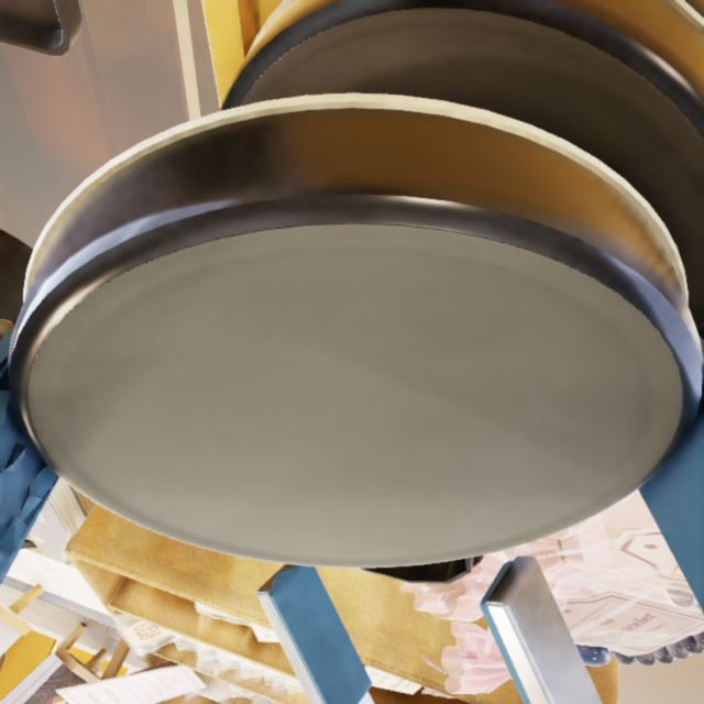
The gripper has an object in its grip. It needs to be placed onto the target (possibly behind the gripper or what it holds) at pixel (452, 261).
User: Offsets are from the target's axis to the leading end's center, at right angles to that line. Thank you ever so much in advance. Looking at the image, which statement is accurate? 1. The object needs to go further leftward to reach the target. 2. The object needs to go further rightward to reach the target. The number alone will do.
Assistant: 2

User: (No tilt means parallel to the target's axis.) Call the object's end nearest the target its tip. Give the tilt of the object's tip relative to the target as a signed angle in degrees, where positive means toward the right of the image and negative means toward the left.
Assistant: -18.4°

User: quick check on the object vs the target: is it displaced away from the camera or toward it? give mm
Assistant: away from the camera, 1.7 mm

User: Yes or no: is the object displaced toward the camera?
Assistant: No
